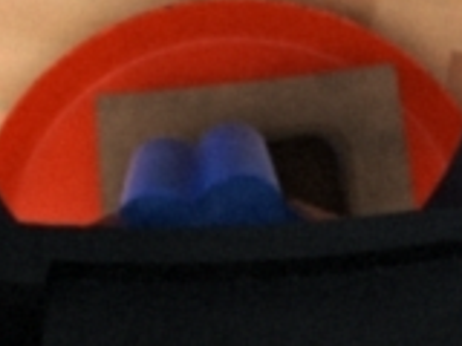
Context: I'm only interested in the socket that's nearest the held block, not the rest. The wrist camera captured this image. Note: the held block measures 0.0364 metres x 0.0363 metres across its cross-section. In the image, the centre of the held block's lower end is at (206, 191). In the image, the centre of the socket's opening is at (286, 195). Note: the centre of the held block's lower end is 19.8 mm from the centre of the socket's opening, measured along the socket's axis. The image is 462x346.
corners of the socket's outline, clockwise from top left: (217, 141), (340, 127), (355, 246), (229, 261)
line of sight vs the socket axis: 2°
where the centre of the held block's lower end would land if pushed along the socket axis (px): (212, 190)
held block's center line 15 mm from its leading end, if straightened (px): (200, 192)
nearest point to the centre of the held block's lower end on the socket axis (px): (287, 196)
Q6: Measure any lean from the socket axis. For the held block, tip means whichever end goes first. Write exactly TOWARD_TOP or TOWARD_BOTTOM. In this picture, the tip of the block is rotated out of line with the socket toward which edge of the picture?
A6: TOWARD_TOP
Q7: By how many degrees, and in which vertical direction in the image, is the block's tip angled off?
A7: 22° up
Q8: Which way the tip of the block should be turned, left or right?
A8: It should be turned to the right.
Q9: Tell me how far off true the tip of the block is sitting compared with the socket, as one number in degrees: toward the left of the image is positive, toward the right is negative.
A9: 6°
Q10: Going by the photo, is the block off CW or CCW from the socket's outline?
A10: It's off 7° CCW.
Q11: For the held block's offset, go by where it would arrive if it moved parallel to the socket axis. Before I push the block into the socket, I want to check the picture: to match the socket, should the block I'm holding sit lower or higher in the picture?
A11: lower
